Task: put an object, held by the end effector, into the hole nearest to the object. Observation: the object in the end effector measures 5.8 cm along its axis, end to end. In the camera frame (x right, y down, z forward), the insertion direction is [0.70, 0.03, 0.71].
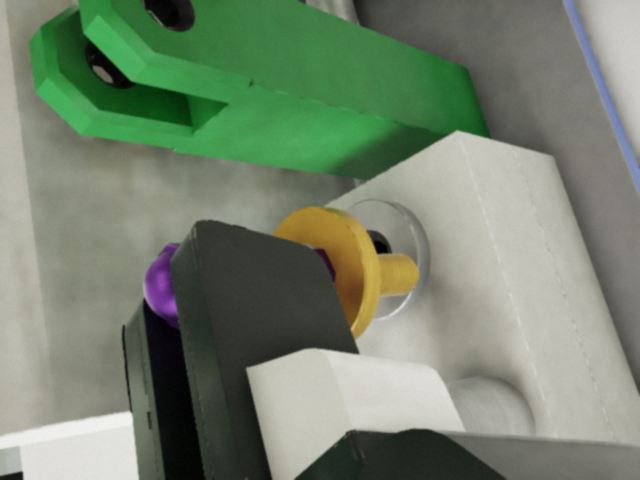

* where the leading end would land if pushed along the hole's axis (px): [419, 273]
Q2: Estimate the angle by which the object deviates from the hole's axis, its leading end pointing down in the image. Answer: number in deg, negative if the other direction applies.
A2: -1
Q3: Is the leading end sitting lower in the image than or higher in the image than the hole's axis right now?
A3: lower
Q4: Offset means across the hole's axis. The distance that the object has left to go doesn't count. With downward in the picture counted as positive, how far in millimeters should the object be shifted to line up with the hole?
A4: -2.9 mm
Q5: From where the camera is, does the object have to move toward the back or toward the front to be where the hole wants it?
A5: back
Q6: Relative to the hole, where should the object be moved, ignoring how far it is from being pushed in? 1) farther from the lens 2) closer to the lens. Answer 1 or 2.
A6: 1
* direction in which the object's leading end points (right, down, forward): [0.69, 0.01, 0.72]
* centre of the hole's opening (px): [369, 259]
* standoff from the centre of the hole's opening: 3.4 mm
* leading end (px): [409, 273]
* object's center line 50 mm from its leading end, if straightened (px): [198, 275]
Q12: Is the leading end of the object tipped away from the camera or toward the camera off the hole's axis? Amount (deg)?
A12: away, 1°
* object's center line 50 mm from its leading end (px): [201, 284]
